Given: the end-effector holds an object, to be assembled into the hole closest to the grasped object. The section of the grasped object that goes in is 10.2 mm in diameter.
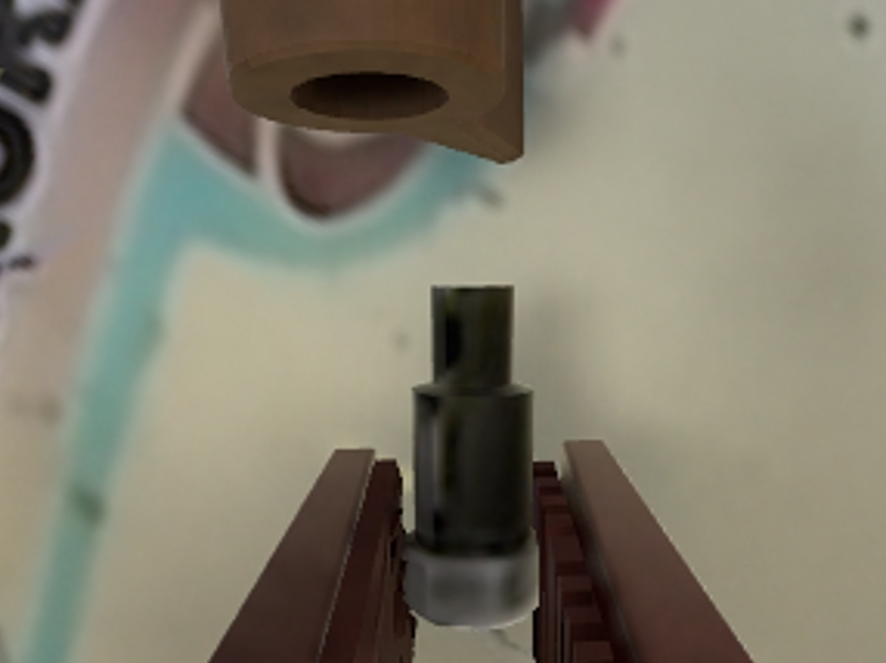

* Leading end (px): (472, 285)
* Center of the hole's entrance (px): (369, 98)
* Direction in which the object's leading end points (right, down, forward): [0.00, -0.95, -0.32]
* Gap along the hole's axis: 14 mm
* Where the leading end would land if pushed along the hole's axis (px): (466, 88)
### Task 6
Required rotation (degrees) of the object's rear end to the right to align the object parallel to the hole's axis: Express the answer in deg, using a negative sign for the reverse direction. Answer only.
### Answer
+1
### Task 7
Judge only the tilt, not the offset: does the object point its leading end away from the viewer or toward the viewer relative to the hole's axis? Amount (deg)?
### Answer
Toward, 6 degrees
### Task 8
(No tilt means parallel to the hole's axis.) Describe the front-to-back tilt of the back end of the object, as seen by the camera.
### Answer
Leaning away from the camera
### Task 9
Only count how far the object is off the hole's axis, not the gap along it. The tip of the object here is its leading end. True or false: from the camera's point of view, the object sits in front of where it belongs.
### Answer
True
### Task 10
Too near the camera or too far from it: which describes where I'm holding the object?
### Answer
Too near the camera.
